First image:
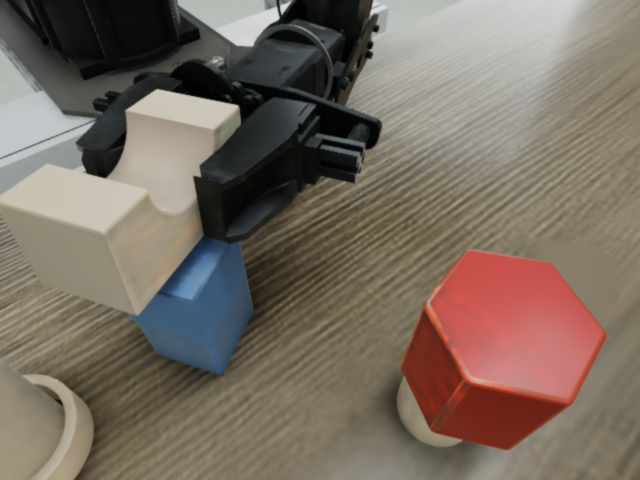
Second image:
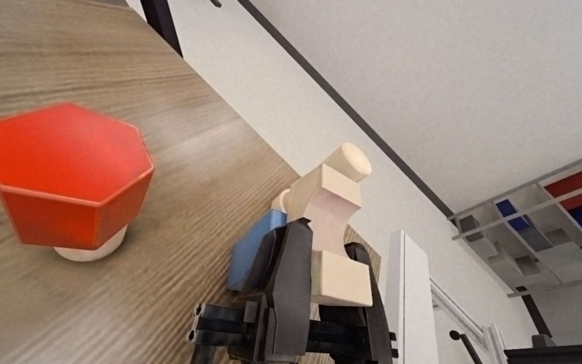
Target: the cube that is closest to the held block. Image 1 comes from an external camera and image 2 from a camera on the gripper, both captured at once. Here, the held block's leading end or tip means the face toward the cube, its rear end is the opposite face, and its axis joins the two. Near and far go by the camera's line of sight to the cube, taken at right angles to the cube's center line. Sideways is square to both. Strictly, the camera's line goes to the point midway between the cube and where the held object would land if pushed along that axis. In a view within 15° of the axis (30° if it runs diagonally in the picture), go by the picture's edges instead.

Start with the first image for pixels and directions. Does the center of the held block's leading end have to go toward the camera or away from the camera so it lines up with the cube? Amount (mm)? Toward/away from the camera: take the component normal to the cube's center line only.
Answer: toward, 6 mm

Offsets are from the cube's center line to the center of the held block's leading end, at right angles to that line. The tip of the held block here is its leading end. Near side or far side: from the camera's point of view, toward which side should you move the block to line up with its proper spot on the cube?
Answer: Near side
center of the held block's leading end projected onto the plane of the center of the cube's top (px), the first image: (163, 240)
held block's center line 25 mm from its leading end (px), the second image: (340, 227)
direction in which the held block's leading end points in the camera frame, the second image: [-0.60, 0.41, 0.69]
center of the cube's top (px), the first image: (173, 251)

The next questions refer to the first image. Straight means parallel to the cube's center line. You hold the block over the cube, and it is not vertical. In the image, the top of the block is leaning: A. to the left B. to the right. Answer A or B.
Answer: B
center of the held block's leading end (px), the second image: (306, 240)
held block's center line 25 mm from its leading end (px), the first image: (137, 156)
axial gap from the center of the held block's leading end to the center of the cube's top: 6 mm
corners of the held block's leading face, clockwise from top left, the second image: (290, 184), (325, 201), (326, 305), (278, 296)
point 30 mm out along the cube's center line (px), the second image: (328, 213)

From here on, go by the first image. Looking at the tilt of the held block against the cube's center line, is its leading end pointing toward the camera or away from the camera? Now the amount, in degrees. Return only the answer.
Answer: toward, 7 degrees
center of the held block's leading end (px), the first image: (157, 227)
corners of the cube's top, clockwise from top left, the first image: (156, 205), (238, 227), (193, 305), (101, 277)
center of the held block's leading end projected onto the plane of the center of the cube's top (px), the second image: (300, 244)
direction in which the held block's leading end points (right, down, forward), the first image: [-0.04, 0.73, 0.68]
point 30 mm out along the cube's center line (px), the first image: (144, 179)
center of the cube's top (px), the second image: (292, 237)

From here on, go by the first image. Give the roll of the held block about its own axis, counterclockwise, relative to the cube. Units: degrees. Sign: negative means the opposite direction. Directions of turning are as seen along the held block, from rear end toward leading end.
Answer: -1
